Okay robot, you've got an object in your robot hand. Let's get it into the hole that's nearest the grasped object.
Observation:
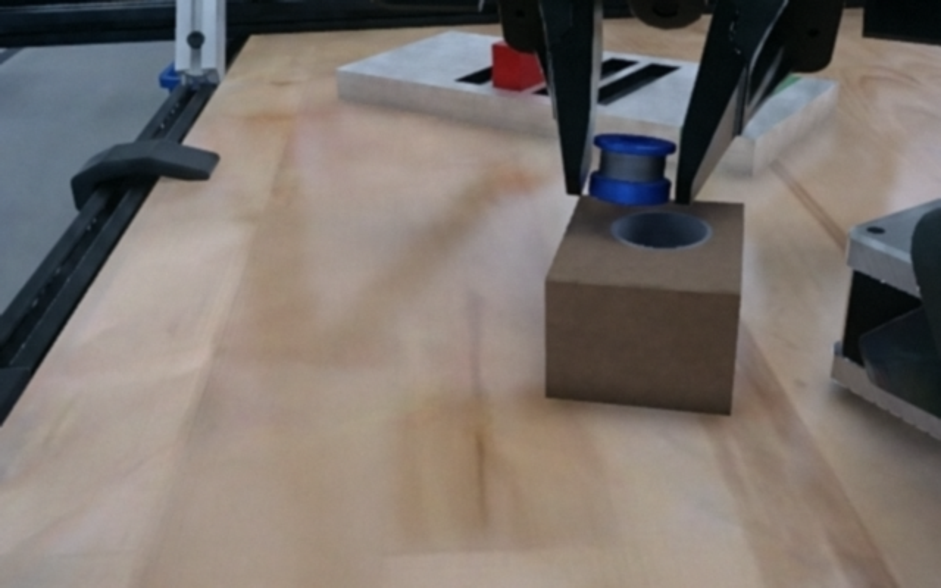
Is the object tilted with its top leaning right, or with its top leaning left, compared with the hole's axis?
right
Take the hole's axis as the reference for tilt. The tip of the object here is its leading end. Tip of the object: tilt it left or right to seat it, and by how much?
Right by 5°
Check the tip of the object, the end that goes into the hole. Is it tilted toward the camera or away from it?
Toward the camera
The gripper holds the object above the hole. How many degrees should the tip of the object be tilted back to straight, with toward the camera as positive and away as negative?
-10°
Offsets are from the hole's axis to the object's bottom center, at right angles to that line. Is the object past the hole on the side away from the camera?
Yes
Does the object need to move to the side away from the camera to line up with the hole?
No
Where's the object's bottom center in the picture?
(628, 197)
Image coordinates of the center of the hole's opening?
(661, 229)
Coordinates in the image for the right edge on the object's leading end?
(669, 201)
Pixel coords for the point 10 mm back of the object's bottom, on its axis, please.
(633, 156)
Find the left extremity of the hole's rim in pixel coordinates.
(615, 228)
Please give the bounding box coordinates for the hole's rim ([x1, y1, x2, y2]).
[615, 212, 707, 248]
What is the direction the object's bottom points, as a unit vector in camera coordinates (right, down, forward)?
[-0.08, 0.95, 0.29]
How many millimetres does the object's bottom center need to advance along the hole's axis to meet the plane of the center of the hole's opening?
7 mm
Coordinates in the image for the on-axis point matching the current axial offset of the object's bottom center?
(662, 201)
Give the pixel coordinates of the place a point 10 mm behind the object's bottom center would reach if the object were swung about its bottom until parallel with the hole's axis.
(629, 158)
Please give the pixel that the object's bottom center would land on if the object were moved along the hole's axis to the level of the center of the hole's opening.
(627, 224)
